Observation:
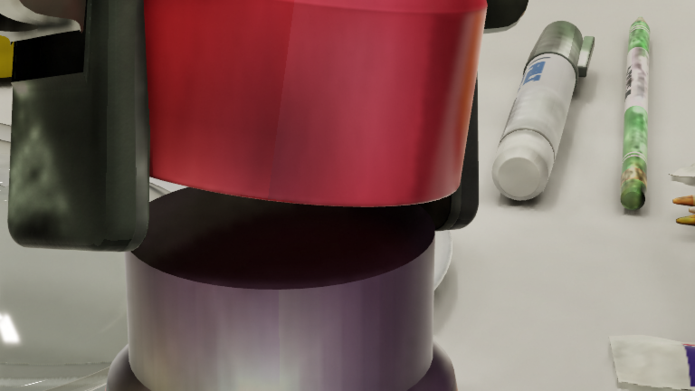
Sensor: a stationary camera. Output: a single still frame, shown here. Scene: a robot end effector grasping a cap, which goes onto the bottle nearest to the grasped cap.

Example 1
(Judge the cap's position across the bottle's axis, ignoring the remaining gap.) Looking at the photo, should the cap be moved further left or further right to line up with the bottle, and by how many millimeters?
Further right, 0.9 mm
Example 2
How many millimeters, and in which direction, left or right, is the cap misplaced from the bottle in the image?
0.9 mm, left
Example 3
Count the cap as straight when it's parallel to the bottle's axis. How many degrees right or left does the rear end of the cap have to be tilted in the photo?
8° left.
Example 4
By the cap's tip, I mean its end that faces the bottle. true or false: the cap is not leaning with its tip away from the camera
true
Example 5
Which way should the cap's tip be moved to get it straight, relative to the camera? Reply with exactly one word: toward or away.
away
